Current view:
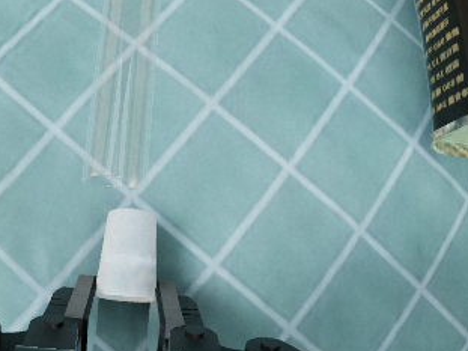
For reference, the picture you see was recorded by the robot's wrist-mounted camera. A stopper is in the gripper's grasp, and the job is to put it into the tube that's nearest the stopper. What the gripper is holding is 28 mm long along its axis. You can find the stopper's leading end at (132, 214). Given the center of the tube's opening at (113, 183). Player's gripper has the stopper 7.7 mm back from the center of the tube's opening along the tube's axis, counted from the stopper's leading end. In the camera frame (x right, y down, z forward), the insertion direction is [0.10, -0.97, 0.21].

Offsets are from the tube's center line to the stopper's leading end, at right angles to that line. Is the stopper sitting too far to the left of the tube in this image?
No
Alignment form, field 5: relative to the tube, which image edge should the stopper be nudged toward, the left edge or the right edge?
Left edge
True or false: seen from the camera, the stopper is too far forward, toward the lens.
False
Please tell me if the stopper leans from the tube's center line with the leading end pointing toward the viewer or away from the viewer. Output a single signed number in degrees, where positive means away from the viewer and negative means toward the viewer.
8.6
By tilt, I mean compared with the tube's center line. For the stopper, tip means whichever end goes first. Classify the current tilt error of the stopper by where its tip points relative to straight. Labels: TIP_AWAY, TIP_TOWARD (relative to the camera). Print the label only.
TIP_AWAY
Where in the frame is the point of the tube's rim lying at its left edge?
(84, 180)
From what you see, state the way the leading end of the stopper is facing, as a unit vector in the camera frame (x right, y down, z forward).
[0.09, -0.93, 0.36]
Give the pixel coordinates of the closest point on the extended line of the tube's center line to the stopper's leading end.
(111, 207)
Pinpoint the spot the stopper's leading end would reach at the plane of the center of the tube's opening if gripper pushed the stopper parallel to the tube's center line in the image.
(134, 191)
